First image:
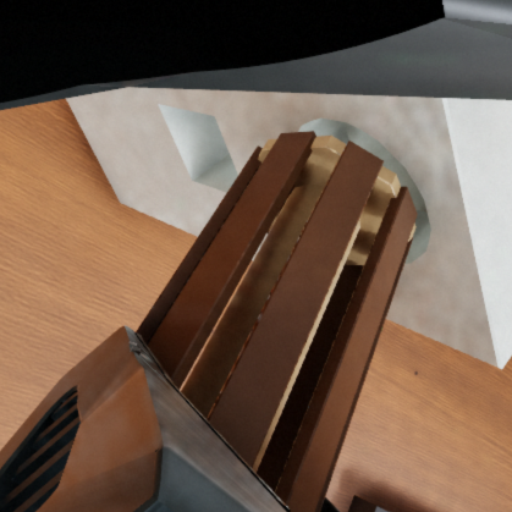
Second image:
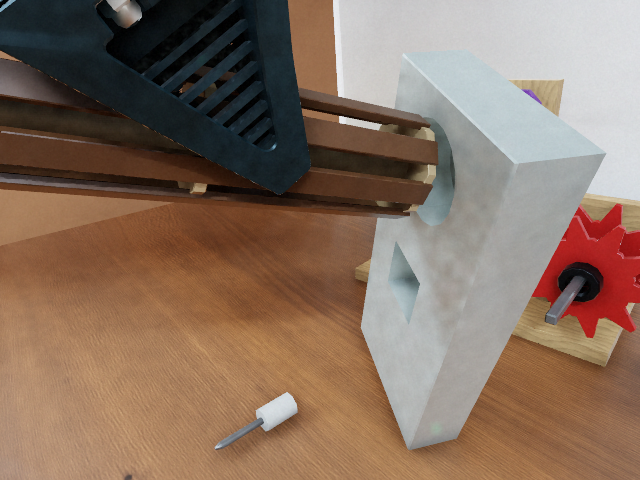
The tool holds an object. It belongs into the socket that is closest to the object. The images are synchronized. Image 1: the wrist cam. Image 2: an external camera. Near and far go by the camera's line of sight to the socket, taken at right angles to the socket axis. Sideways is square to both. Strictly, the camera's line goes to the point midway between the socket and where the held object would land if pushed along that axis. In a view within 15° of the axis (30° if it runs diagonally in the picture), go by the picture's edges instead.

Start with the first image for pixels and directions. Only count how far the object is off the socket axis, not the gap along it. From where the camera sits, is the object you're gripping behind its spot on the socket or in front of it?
In front
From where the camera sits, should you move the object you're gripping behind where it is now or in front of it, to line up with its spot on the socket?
Behind
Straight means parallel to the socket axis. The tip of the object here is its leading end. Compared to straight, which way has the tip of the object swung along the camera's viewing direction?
Away from the camera
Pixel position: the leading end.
(329, 200)
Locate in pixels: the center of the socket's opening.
(356, 194)
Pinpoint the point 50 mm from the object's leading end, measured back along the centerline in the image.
(239, 385)
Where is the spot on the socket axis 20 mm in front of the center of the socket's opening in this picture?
(304, 241)
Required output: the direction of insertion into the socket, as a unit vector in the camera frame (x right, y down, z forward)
[0.64, -0.52, 0.56]
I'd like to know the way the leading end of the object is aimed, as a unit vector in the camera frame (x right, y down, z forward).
[0.34, -0.63, 0.70]
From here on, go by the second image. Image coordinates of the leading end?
(401, 166)
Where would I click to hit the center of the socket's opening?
(427, 172)
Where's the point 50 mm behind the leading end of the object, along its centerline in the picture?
(293, 150)
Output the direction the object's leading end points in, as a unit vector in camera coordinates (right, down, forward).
[0.87, 0.04, 0.49]
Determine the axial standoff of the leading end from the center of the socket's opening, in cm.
0.96 cm
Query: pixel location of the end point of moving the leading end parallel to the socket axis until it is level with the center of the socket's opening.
(422, 164)
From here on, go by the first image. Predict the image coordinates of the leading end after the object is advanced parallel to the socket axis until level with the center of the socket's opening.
(354, 178)
